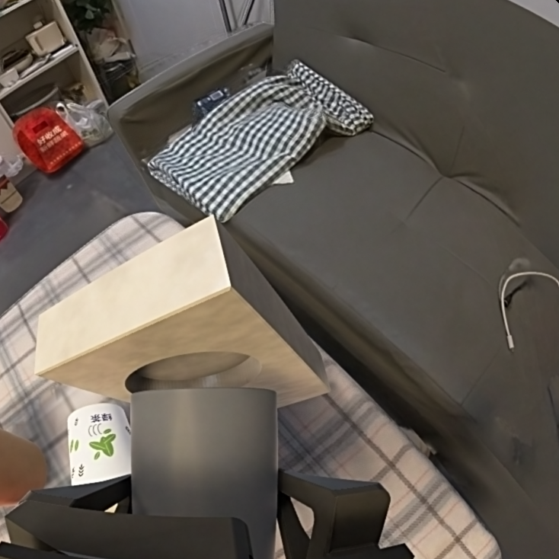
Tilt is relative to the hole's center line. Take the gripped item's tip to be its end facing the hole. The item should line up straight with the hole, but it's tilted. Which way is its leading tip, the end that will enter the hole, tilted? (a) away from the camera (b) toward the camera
b
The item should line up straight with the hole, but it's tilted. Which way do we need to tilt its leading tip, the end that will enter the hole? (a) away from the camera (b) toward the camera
a
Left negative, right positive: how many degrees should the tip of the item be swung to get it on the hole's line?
-7°
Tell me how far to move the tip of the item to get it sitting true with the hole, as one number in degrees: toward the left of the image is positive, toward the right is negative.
7°
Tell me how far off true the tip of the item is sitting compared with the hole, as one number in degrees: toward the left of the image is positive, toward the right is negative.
-7°
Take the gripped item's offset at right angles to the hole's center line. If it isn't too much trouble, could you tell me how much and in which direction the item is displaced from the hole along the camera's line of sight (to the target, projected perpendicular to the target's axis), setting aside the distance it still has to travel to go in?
7.9 mm toward the camera
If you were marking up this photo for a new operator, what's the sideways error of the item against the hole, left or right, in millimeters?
Right, 3.9 mm
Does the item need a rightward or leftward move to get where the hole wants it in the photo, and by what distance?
Leftward, 3.9 mm
